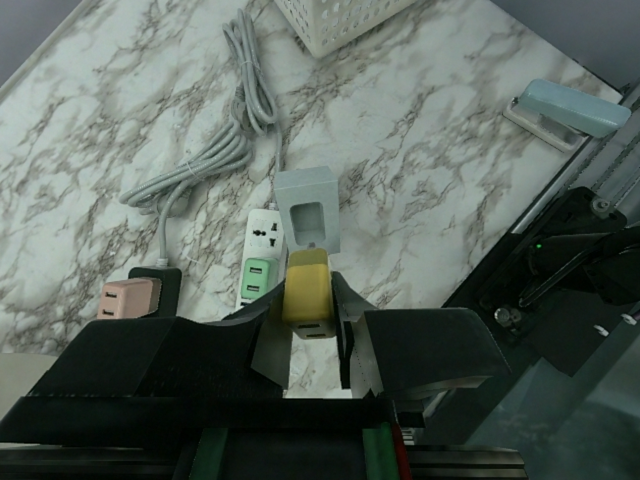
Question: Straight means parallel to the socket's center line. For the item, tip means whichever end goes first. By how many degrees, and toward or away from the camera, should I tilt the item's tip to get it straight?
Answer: 12 degrees, away from the camera.
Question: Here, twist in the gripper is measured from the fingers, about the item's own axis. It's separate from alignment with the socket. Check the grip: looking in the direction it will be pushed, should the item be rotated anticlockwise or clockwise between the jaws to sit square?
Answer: It should be rotated clockwise between the jaws.
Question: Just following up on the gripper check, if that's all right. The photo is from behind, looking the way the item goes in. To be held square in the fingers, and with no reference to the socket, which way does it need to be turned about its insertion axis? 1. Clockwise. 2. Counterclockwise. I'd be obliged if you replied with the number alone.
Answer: 1
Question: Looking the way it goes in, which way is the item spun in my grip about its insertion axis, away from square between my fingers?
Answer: Counterclockwise
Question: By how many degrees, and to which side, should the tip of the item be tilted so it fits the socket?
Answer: 10° to the left
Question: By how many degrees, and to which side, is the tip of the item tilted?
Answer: 10° to the right
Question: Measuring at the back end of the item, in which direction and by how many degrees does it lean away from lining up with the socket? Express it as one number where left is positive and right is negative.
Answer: +10°
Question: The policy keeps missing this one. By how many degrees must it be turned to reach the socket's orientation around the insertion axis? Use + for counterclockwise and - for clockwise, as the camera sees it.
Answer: -7°
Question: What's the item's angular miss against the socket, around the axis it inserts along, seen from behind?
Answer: 7 degrees counterclockwise
